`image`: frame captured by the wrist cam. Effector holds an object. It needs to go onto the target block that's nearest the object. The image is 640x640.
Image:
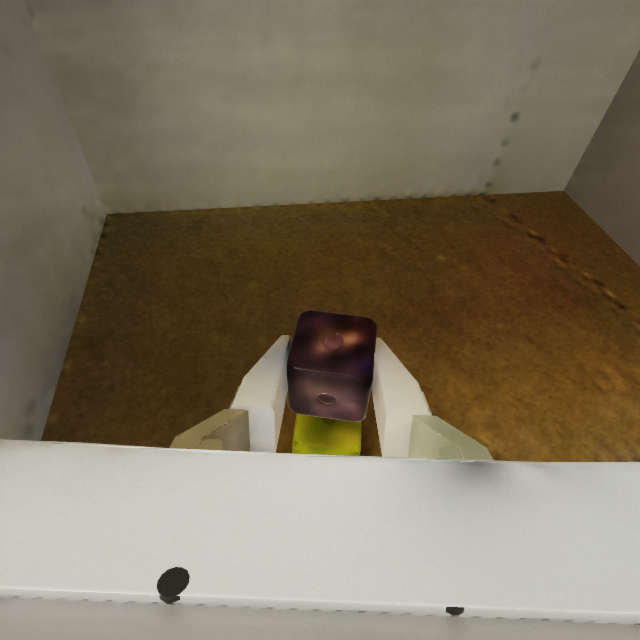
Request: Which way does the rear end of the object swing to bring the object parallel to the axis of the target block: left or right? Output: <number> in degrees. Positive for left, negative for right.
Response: -1

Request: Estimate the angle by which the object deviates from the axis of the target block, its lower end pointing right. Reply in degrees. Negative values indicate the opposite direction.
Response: 1

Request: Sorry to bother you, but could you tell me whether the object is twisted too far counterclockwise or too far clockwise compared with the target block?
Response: Clockwise

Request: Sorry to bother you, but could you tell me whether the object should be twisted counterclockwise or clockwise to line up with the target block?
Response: Counterclockwise

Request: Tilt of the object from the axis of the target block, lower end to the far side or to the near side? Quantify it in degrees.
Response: 0°

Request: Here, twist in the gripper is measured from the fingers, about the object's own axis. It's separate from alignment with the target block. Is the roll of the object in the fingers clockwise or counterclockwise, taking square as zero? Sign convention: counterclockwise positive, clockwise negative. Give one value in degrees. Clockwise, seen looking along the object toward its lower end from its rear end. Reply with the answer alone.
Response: -7
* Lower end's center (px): (330, 387)
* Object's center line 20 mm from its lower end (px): (332, 363)
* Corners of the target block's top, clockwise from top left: (300, 386), (360, 392), (359, 449), (293, 443)
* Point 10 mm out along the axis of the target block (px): (329, 407)
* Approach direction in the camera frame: [-0.03, 0.66, 0.75]
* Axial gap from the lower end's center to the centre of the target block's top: 28.0 mm
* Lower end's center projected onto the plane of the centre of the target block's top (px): (327, 416)
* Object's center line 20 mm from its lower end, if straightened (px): (333, 363)
